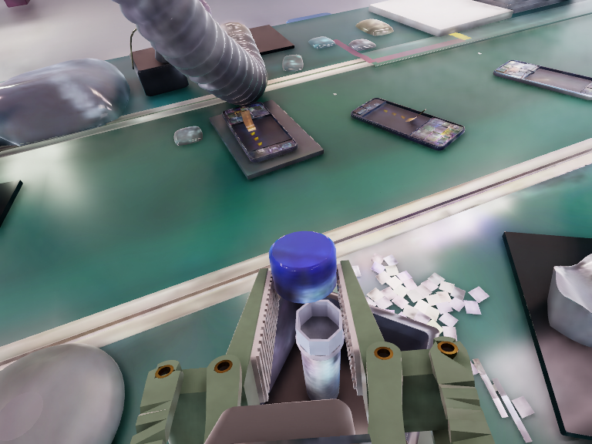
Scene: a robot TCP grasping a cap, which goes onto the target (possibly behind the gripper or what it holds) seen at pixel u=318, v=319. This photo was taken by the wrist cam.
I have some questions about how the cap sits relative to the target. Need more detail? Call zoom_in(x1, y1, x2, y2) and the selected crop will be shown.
zoom_in(220, 230, 390, 400)
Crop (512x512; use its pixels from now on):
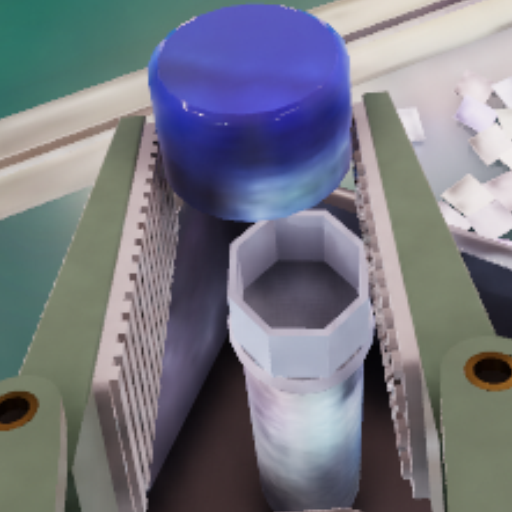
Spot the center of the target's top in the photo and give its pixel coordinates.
[298, 270]
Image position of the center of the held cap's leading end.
[257, 151]
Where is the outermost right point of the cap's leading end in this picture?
[352, 143]
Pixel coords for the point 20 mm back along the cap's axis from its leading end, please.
[247, 62]
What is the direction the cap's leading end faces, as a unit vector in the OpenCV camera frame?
[0.09, 0.84, 0.54]
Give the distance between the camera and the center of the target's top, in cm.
21.2 cm
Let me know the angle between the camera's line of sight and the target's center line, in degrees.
29.5 degrees
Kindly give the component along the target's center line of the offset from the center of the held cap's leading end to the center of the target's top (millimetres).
29.4 mm
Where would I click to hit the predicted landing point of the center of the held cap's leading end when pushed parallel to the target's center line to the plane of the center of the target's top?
[265, 238]
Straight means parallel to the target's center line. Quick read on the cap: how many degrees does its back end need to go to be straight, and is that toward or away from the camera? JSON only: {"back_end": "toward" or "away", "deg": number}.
{"back_end": "toward", "deg": 11.9}
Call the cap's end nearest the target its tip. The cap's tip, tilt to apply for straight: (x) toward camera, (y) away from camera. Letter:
y
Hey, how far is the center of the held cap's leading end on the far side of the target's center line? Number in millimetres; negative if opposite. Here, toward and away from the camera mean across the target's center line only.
7.5
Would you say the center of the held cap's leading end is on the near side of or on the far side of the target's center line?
far side
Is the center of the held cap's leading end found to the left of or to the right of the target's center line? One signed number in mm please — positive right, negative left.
-6.0
